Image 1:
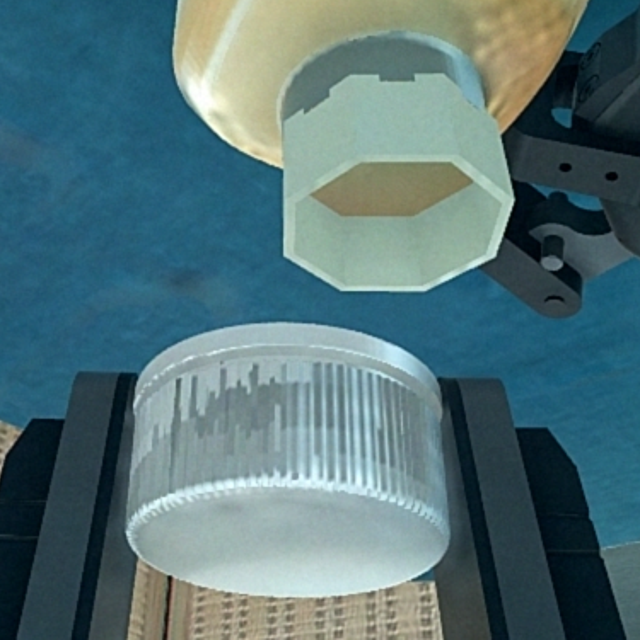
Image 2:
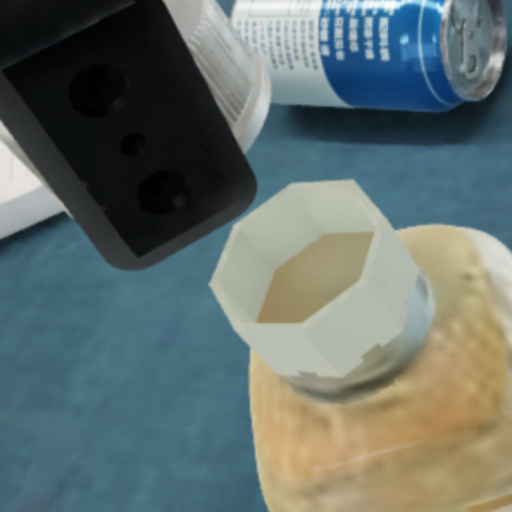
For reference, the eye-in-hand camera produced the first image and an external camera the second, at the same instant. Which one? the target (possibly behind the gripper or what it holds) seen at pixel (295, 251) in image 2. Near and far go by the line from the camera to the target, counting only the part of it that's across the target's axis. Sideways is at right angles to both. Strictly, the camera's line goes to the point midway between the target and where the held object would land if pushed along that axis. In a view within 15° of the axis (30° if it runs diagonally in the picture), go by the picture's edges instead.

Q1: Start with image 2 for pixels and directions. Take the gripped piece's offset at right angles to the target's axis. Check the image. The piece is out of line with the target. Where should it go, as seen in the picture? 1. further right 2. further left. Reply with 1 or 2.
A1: 1
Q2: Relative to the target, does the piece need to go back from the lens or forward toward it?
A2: Forward toward the lens, 14 mm.
